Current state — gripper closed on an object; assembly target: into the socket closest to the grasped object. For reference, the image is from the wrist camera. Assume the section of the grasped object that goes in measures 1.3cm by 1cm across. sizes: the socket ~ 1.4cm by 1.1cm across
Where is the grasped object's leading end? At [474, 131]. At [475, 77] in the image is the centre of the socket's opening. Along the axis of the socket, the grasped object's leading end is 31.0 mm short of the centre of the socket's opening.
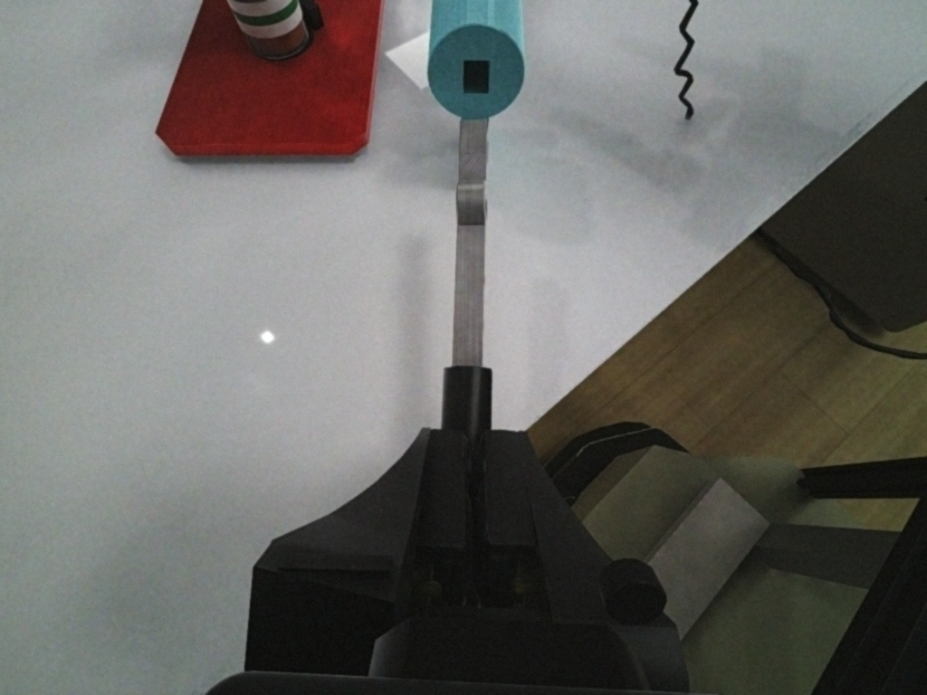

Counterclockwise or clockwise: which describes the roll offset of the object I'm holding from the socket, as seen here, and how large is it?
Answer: Counterclockwise, 6°.
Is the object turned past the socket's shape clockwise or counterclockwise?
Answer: counterclockwise
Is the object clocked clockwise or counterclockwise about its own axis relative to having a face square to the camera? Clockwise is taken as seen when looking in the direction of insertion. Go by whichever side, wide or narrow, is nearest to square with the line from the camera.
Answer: counterclockwise
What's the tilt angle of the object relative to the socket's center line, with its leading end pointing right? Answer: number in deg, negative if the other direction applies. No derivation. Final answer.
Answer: +1
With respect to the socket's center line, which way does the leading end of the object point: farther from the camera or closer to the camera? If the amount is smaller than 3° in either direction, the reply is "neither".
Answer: closer
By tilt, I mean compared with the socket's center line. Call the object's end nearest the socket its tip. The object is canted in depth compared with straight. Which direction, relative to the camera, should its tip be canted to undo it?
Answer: Away from the camera
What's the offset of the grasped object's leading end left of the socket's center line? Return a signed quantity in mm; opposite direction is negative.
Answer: +0.2
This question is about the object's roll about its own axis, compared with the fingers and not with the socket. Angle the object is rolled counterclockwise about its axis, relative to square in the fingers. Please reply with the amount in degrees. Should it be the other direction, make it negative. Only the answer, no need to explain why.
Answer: +7
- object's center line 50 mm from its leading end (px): [471, 251]
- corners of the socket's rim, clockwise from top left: [462, 60], [490, 60], [488, 93], [462, 93]
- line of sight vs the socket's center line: 36°
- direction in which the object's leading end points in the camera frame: [0.03, -0.98, 0.21]
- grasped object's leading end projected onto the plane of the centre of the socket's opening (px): [475, 76]
